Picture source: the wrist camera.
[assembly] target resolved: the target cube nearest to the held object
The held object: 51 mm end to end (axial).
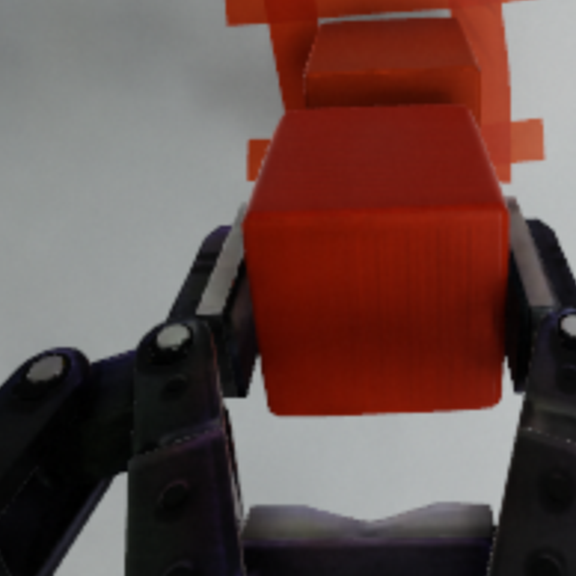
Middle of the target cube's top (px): (395, 151)
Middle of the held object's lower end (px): (379, 189)
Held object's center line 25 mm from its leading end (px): (378, 244)
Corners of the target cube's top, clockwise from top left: (300, 75), (482, 67), (479, 219), (317, 225)
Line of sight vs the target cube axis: 30°
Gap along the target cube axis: 9.9 mm
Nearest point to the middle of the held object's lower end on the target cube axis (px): (395, 170)
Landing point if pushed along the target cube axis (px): (380, 169)
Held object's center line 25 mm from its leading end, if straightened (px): (378, 249)

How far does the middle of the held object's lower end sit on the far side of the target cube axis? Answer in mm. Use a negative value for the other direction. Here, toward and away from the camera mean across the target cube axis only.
6.1

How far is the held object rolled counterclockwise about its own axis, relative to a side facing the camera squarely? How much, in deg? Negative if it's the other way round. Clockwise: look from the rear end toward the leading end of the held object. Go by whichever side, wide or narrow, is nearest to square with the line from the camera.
3

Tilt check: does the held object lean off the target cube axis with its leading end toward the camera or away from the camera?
Away

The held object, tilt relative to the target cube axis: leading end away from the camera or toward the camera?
Away
